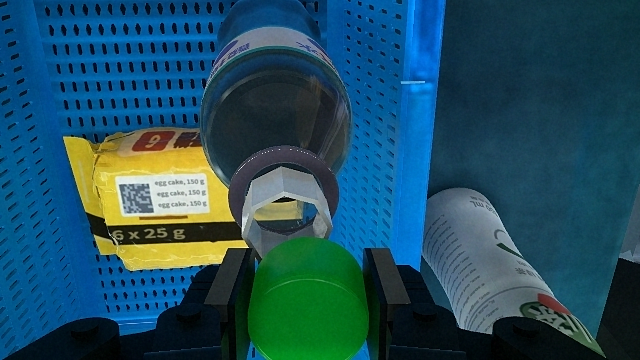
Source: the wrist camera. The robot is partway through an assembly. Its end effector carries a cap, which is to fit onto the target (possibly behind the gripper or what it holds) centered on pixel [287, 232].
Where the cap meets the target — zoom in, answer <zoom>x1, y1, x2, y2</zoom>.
<zoom>120, 100, 380, 360</zoom>
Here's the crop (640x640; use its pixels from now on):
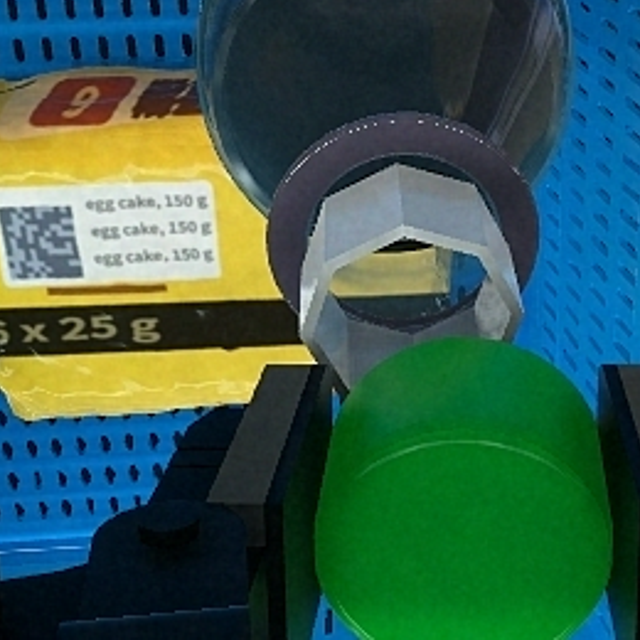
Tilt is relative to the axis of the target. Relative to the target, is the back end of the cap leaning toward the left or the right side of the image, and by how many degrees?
Toward the left side, 5 degrees
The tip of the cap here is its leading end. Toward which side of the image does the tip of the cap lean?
Right
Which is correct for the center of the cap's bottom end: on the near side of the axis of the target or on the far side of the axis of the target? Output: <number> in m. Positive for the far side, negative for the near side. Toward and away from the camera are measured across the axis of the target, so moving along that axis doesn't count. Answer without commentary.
0.0141
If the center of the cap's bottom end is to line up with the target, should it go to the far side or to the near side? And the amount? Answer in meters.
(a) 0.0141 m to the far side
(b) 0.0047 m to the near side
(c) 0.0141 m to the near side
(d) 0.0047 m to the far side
c
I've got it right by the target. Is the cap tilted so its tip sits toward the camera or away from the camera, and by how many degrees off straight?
Tip away from the camera, 5°
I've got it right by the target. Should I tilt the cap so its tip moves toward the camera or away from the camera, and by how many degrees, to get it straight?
Tip toward the camera, 5°
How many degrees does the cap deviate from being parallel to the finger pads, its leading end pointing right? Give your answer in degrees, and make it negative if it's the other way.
0
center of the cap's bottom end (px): x=465, y=458
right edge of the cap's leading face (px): x=600, y=447
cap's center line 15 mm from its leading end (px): x=463, y=536
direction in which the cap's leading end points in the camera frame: [-0.01, -0.36, 0.93]
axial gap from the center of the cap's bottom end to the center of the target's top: 0.0068 m
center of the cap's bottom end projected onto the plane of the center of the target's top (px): x=460, y=422
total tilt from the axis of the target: 7 degrees
